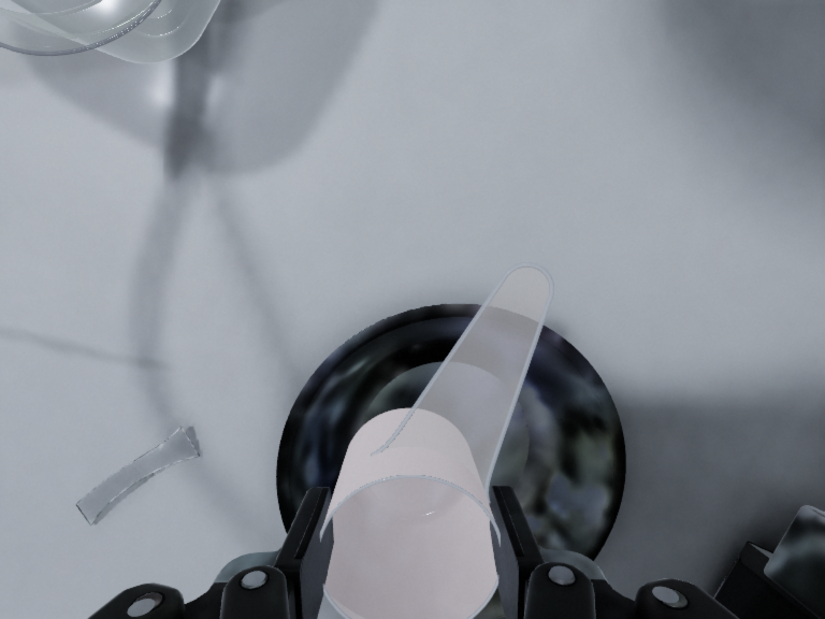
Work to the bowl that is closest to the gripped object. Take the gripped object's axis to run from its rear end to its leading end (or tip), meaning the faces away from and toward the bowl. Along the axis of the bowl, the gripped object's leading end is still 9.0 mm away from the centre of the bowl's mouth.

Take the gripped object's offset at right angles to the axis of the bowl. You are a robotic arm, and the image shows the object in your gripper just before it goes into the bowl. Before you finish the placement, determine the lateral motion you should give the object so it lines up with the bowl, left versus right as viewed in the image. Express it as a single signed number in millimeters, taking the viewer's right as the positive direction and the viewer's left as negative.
+15.4 mm
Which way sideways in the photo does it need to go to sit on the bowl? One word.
right
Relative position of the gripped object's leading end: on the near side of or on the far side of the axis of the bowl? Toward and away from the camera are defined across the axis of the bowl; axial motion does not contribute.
near side
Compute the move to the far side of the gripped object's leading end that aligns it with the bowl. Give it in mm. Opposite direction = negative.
14.1
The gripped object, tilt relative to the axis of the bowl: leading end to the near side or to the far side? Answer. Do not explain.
near side
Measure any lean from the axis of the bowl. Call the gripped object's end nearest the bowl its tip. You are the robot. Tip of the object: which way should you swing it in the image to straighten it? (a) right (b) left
b
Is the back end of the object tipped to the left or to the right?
left
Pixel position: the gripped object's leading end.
[408, 464]
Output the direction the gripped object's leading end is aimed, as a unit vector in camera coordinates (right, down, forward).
[-0.01, -0.21, 0.98]
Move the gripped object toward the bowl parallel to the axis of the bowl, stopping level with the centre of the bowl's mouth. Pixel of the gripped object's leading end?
[407, 453]
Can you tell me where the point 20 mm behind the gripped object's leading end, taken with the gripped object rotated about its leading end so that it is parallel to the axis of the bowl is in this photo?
[412, 493]
